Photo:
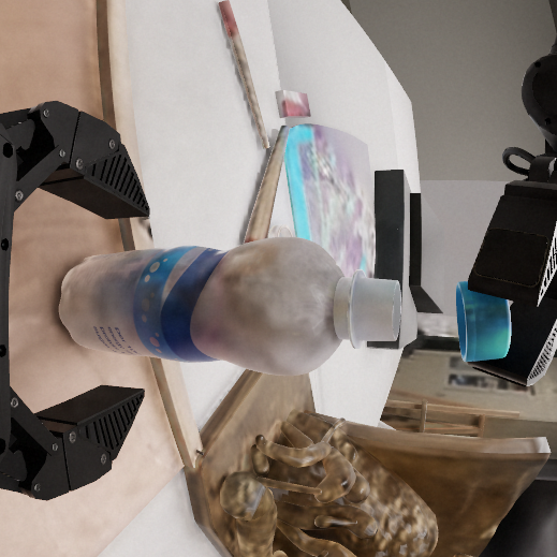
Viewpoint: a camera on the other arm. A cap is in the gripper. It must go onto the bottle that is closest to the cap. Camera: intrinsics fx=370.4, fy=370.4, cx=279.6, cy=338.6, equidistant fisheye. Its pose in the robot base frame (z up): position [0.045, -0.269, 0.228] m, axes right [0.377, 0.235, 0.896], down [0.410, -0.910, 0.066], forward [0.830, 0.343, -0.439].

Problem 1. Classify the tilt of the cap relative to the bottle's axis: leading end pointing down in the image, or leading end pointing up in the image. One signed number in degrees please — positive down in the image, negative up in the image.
8
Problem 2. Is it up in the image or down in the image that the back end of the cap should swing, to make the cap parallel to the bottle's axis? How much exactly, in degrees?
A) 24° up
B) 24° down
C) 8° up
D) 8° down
D
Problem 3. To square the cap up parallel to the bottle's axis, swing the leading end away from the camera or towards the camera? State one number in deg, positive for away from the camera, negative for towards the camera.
5
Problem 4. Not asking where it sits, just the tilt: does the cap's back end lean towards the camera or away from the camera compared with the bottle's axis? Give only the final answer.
away
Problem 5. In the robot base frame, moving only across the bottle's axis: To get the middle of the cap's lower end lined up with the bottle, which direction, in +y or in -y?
+y
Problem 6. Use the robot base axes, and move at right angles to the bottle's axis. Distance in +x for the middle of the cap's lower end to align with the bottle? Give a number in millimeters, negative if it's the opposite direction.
2
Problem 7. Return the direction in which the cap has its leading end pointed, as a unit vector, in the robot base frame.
[-0.02, -0.16, -0.99]
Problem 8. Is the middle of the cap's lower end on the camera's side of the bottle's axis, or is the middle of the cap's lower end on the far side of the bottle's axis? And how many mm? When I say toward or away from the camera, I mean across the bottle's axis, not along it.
Hard to tell from this view: probably between 9 mm to the camera's side and 5 mm to the far side. A closer look or another angle would help.
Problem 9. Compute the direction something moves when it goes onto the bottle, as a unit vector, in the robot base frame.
[0.00, 0.00, -1.00]
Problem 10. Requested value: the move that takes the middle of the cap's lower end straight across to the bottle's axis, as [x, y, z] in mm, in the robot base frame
[2.3, 4.5, 0.0]
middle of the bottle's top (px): (397, 310)
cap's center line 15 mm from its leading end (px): (497, 319)
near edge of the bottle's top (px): (392, 310)
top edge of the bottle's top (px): (398, 280)
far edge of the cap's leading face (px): (457, 321)
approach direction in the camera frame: [-0.90, -0.07, 0.44]
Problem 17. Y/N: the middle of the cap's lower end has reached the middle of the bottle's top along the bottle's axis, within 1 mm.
no
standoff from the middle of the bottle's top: 27 mm
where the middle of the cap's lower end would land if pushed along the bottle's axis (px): (395, 318)
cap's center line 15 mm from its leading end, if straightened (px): (498, 324)
